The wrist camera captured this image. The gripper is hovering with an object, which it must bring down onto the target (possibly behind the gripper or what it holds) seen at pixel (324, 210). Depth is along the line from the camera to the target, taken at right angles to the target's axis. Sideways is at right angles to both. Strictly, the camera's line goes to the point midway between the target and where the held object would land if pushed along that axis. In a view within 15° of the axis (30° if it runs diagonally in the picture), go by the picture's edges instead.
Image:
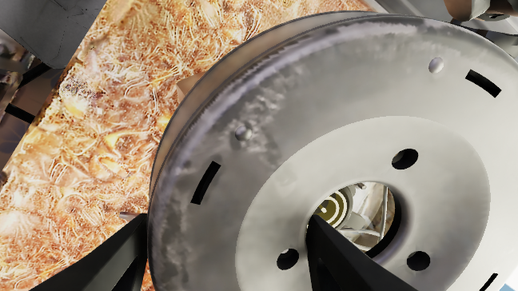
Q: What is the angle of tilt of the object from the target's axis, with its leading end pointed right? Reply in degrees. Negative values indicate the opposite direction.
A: +5
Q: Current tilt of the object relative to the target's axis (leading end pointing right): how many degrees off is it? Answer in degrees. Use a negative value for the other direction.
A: +5
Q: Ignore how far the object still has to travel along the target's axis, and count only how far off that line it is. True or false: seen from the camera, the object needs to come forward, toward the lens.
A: False
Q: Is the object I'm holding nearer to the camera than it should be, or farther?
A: It's nearer than it should be.
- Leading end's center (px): (329, 195)
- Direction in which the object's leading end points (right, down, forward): [-0.15, -0.32, 0.94]
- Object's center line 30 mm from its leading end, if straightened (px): (373, 239)
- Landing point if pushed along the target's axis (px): (311, 178)
